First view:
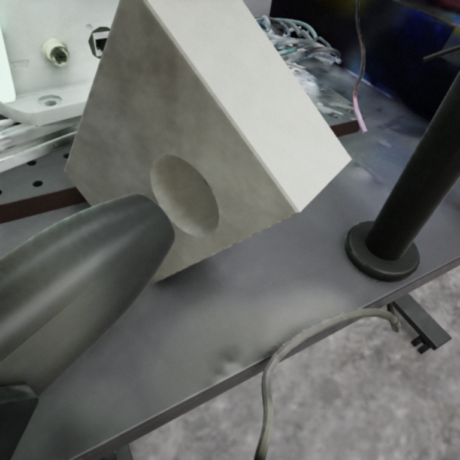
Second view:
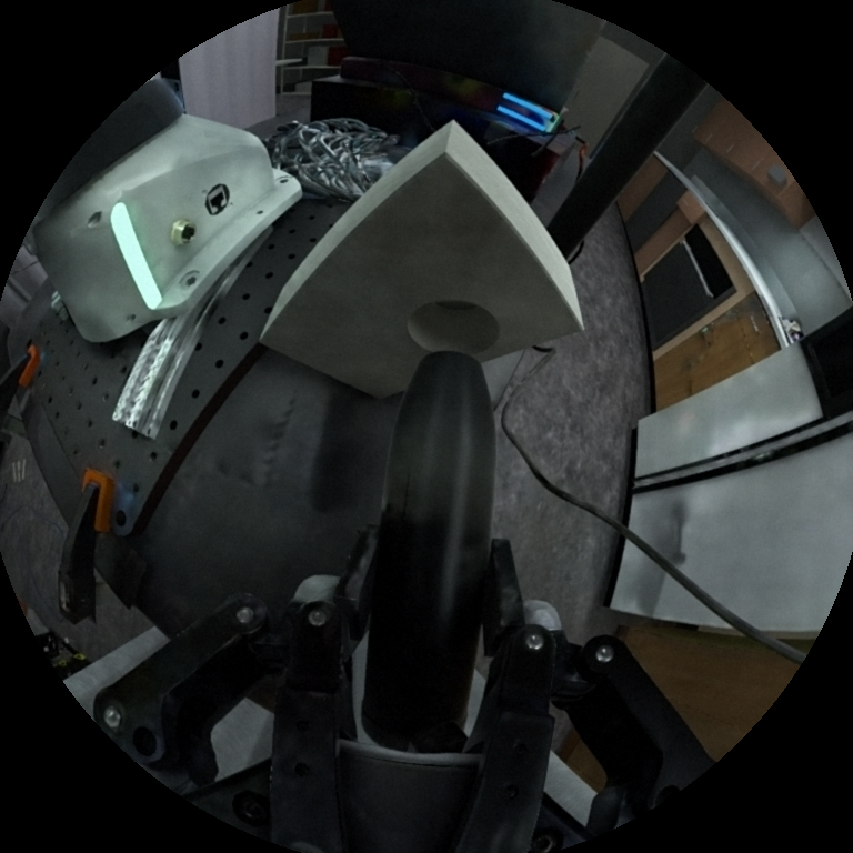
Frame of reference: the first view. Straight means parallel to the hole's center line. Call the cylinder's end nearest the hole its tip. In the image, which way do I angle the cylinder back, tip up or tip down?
Tip down

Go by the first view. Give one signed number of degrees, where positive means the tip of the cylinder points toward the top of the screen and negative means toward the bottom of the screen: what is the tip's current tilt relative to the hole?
4

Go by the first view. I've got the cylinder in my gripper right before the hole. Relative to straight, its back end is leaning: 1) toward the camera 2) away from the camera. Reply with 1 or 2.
2
